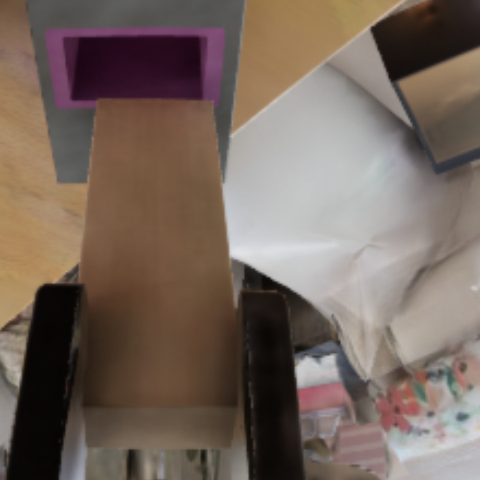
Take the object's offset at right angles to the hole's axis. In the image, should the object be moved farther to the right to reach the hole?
No
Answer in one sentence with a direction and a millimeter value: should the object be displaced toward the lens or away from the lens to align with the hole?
It should be displaced 14 mm toward the lens.
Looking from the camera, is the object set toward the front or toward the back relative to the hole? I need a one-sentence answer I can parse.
It is set toward the back.
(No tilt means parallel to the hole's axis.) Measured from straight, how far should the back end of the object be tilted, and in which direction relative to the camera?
9°, away from the camera
